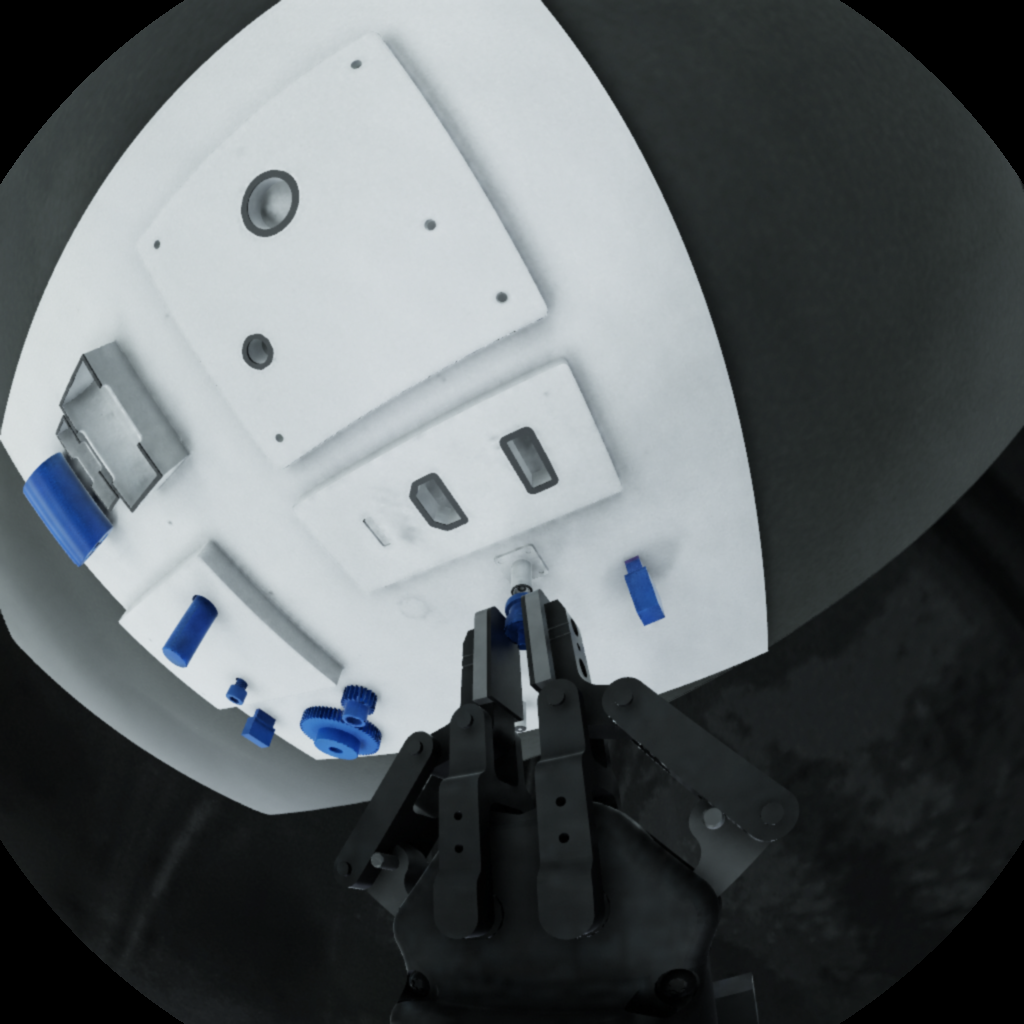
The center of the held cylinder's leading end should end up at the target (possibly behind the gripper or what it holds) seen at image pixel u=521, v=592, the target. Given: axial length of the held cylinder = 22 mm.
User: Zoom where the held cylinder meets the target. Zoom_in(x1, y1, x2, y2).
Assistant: zoom_in(470, 570, 570, 670)
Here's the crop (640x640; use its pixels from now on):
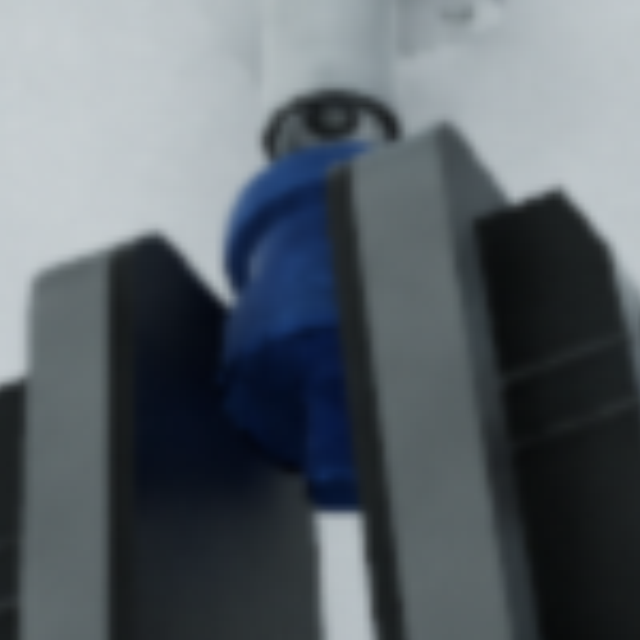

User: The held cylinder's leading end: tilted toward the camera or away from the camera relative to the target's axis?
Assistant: Away

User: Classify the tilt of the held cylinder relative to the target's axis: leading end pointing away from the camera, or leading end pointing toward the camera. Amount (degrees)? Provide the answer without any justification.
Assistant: Away, 6°

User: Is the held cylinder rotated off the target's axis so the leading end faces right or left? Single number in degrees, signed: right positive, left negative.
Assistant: +1

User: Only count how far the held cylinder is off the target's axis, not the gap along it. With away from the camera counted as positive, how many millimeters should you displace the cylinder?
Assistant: -3.0 mm

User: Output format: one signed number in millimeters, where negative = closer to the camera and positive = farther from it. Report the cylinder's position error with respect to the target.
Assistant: 3.0

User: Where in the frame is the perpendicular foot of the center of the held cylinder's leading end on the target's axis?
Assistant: (333, 194)

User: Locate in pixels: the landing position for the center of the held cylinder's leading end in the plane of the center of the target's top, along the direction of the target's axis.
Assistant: (343, 178)

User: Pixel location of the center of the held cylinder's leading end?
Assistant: (344, 228)

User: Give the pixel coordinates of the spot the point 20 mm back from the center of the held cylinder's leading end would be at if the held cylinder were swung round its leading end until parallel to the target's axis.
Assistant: (349, 490)

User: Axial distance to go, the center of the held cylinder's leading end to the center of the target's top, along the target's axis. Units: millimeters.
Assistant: 4.2 mm

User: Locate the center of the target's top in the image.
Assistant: (332, 144)

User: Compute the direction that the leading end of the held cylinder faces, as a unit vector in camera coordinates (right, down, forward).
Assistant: [0.03, -0.47, 0.88]
